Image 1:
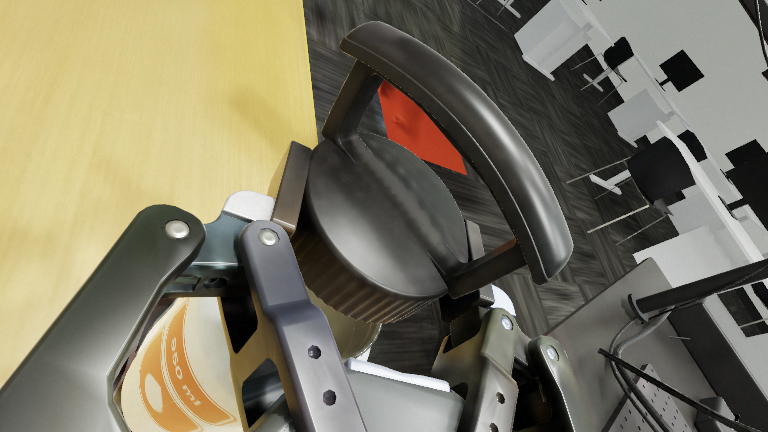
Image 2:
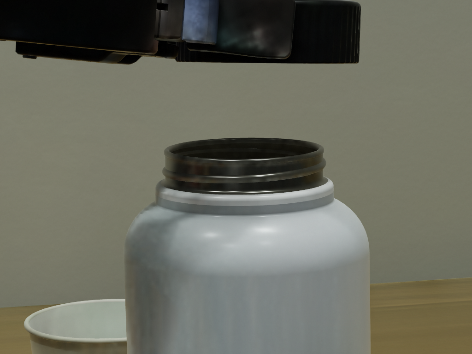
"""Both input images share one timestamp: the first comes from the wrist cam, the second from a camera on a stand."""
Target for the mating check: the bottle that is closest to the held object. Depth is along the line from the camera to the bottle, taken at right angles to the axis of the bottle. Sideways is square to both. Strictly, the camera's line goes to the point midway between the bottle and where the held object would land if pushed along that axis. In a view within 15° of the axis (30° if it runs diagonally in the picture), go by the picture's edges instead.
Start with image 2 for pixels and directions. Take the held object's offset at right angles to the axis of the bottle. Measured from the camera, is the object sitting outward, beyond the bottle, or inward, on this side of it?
Outward
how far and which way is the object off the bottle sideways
9 mm right
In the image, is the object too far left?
No
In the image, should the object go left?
Yes
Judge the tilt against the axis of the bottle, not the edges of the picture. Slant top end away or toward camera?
toward
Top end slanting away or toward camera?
away
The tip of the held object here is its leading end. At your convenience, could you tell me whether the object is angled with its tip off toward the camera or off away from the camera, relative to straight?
Toward
